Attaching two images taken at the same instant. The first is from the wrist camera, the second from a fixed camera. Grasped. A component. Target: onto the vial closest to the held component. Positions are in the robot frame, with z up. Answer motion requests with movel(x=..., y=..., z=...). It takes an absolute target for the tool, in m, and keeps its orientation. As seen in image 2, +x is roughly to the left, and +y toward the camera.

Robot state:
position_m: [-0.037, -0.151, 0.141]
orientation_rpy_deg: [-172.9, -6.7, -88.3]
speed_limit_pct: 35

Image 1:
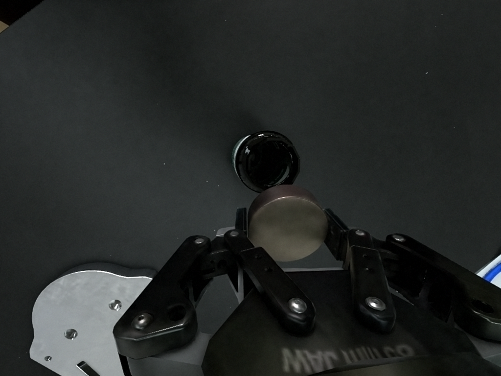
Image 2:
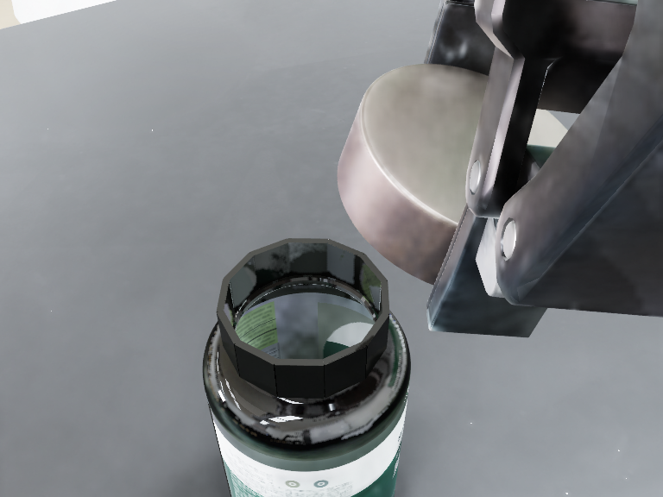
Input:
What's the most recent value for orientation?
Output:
[-172.9, -6.7, -88.3]
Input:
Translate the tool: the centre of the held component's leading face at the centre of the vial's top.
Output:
movel(x=-0.002, y=-0.152, z=0.105)
